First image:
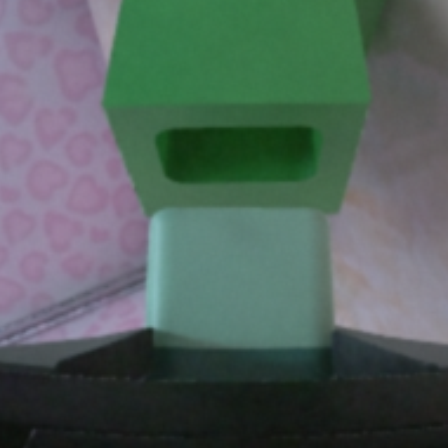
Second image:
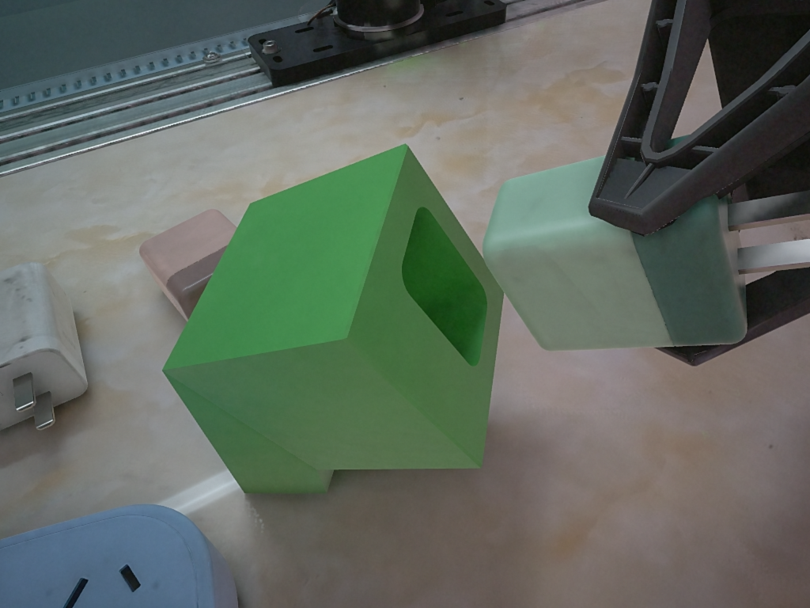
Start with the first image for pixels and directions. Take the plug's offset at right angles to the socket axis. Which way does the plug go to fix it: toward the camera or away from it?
Away from the camera, 1.6 mm.
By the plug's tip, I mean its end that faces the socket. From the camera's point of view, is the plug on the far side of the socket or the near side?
The near side
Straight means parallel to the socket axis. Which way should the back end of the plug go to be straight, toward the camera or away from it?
Toward the camera, by 6°.
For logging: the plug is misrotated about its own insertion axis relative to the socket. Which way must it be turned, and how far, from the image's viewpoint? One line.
counterclockwise 2 degrees
